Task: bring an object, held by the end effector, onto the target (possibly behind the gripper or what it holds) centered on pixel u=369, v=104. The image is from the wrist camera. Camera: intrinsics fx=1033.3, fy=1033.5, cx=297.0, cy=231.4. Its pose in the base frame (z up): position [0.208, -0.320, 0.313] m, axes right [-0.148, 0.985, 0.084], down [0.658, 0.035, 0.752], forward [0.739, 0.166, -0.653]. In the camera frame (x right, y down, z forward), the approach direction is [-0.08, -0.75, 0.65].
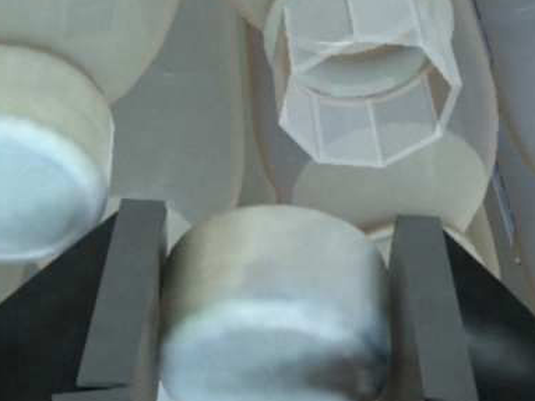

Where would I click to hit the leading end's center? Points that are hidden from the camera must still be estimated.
[276, 276]
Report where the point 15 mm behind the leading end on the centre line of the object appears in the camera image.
[273, 364]
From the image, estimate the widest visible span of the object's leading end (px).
224 px
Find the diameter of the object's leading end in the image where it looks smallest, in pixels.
138 px
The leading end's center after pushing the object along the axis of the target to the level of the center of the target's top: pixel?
[268, 188]
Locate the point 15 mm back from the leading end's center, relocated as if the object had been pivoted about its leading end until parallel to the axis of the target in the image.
[284, 363]
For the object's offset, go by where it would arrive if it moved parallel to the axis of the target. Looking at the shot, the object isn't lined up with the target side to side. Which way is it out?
Left
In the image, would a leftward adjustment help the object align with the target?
No
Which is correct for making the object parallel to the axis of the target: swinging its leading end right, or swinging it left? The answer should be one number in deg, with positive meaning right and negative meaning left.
-6
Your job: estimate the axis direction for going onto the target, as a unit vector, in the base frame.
[0.00, 0.00, -1.00]
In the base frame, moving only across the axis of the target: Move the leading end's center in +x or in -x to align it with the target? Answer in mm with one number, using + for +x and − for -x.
-18.5
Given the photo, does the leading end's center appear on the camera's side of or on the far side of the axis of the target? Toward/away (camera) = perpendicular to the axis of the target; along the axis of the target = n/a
far side
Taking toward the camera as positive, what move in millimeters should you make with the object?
14.6 mm
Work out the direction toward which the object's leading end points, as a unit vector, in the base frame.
[-0.02, 0.10, -1.00]
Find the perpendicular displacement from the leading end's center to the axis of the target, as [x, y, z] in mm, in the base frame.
[-18.5, 12.5, 0.0]
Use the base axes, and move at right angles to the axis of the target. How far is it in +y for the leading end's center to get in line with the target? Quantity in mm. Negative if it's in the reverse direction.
+12.5
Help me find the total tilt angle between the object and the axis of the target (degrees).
6 deg
